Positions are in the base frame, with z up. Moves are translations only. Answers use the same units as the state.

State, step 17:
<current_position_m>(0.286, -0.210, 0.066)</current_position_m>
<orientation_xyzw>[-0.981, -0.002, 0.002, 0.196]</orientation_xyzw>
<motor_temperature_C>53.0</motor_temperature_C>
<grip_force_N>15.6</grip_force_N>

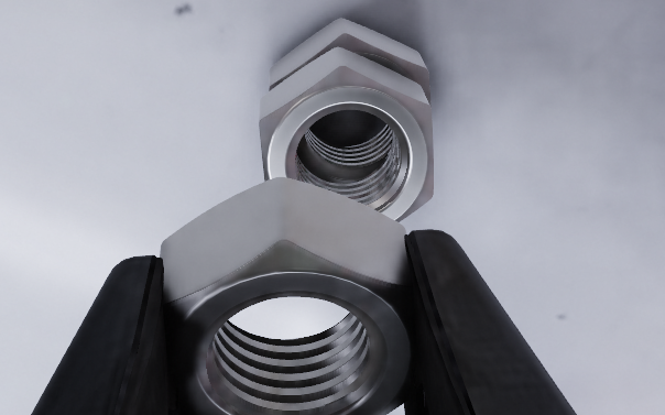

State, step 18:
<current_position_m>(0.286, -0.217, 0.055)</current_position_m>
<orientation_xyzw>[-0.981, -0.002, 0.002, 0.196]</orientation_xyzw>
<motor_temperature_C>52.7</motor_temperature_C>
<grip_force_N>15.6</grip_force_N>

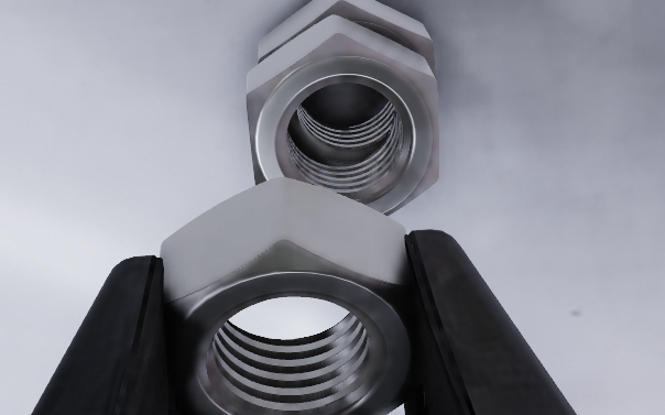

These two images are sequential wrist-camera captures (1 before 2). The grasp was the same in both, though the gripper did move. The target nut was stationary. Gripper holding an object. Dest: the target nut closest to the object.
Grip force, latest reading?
15.6 N
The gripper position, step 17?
(0.286, -0.210, 0.066)
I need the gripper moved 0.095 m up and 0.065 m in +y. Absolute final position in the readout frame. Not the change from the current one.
(0.286, -0.152, 0.150)
